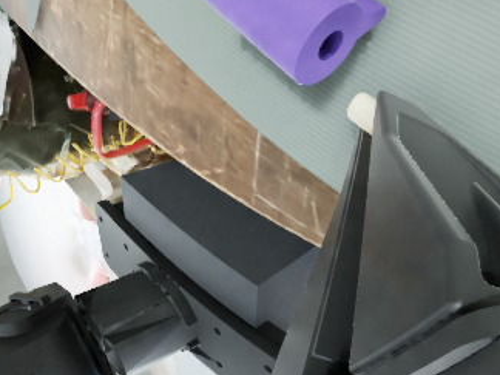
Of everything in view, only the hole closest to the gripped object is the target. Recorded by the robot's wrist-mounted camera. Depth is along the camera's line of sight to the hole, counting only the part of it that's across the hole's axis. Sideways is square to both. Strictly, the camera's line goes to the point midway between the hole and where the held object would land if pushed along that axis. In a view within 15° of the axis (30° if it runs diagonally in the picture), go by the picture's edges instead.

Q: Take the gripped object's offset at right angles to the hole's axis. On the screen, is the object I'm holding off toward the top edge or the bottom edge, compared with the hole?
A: bottom
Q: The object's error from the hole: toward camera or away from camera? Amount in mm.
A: Away from camera, 5.3 mm.
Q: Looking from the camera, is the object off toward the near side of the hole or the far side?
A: Far side
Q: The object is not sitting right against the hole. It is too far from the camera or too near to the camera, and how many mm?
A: Too far from the camera, by 5.3 mm.
